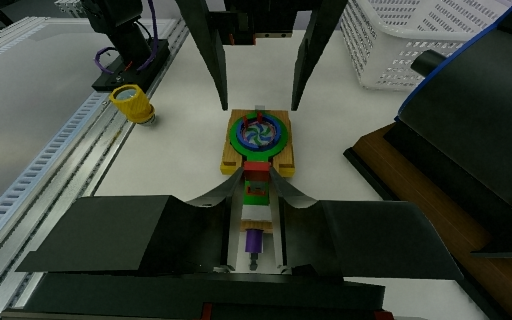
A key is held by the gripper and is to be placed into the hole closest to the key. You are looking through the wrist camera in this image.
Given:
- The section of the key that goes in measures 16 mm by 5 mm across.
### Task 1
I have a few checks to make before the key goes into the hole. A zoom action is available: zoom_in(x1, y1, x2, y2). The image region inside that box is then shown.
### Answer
zoom_in(210, 120, 310, 220)
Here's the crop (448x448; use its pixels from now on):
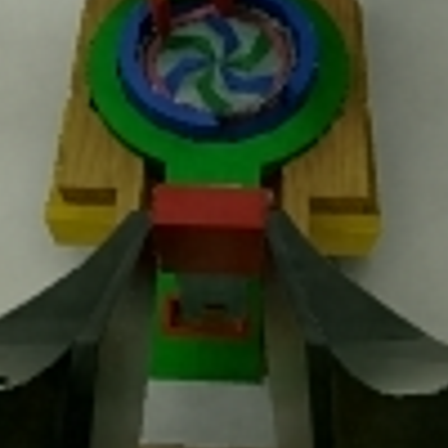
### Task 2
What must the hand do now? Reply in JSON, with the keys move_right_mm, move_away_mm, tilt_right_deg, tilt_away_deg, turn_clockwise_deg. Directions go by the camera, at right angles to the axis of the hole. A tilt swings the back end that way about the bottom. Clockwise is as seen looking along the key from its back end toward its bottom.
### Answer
{"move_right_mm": -2.1, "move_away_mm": 2.1, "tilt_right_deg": 1, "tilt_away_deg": -3, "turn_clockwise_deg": 0}
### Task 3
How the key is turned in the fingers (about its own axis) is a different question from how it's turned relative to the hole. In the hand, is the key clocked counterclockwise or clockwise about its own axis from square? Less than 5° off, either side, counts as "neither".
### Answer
neither
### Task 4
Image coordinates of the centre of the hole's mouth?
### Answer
[206, 315]
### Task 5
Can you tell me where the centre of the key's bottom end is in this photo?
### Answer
[214, 314]
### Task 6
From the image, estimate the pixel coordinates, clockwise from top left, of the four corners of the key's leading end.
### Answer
[186, 307], [243, 309], [243, 322], [185, 320]
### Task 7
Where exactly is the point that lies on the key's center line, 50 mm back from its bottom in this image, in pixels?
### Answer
[209, 210]
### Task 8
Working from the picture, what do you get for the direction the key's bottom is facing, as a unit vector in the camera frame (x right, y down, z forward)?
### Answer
[0.03, 0.56, 0.83]
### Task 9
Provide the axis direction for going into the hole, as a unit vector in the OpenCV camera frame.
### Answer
[0.01, 0.51, 0.86]
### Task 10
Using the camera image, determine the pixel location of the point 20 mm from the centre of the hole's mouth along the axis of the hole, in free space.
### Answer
[205, 285]
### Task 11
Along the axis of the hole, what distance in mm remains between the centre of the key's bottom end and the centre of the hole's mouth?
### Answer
Can't tell exactly from this far: probably 0 to 18 mm. A closer look would settle it.
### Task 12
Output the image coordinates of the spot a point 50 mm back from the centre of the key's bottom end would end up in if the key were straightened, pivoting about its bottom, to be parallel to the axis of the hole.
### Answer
[215, 222]
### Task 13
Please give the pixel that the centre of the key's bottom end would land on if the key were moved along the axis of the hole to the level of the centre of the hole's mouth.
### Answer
[214, 323]
